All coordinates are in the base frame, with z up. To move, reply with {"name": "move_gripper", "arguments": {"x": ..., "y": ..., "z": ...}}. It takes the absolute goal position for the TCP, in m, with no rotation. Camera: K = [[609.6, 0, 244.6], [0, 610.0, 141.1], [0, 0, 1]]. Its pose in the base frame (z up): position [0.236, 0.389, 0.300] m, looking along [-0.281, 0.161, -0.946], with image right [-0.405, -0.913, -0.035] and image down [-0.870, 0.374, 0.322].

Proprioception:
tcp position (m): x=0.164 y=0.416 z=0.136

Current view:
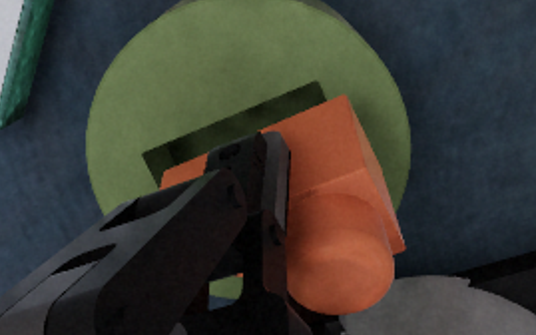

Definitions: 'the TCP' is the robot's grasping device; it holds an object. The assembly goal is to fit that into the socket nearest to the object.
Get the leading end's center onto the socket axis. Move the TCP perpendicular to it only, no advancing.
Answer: {"name": "move_gripper", "arguments": {"x": 0.165, "y": 0.425, "z": 0.136}}
